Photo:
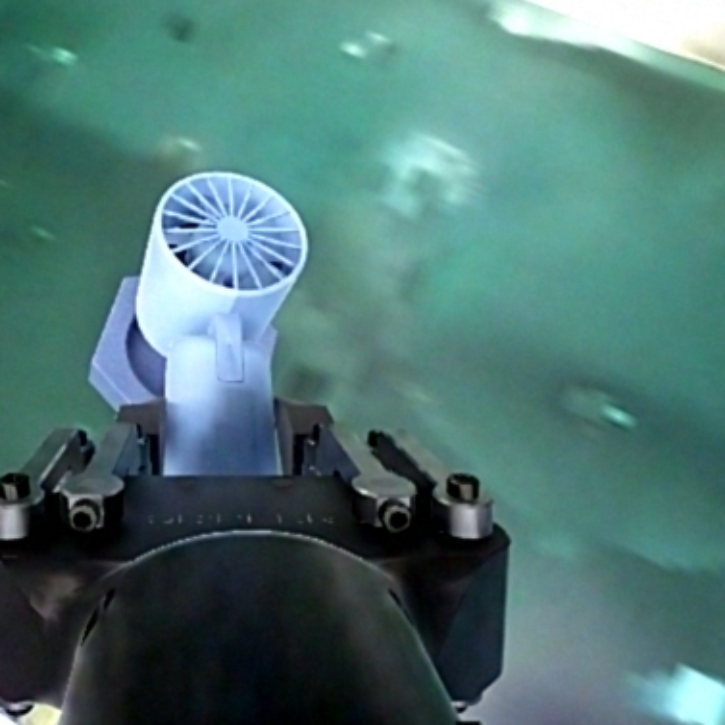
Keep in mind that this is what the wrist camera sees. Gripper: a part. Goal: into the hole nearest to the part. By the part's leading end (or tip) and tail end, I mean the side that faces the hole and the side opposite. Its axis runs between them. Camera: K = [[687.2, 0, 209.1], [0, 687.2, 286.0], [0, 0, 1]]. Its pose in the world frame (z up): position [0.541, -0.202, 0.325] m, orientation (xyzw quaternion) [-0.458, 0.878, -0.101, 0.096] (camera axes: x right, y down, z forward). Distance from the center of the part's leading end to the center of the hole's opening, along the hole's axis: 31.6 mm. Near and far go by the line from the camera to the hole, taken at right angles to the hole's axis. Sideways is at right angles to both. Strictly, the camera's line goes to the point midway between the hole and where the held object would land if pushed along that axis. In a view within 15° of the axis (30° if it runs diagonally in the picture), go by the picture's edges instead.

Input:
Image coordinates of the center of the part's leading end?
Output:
(199, 314)
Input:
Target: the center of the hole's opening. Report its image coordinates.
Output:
(189, 345)
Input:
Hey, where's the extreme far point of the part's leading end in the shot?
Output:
(221, 269)
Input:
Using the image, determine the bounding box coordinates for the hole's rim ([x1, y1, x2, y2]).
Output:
[125, 288, 250, 407]
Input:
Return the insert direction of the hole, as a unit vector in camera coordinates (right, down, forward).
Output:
[-0.20, 0.44, 0.88]
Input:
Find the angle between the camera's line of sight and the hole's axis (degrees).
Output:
24°
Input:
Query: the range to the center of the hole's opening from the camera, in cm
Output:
30.9 cm
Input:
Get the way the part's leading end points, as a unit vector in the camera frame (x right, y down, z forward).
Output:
[-0.23, 0.56, 0.80]
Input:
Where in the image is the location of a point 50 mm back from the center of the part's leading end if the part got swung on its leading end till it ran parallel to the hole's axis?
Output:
(226, 255)
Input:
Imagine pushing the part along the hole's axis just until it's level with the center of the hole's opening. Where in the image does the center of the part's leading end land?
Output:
(185, 342)
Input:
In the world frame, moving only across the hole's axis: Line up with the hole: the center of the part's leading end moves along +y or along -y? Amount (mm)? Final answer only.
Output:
-y, 0.6 mm
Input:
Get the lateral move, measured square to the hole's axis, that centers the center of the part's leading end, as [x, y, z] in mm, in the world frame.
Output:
[-2.1, -0.6, -0.2]
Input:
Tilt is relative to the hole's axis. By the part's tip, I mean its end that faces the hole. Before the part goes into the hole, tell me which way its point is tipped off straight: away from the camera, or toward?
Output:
Toward
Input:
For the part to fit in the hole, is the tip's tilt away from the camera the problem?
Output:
No
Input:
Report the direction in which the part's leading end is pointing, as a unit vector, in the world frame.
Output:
[-0.10, 0.43, -0.90]
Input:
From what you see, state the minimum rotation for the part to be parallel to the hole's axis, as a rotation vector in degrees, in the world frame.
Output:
[-6, -6, -2]
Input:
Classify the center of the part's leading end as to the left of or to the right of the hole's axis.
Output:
Left
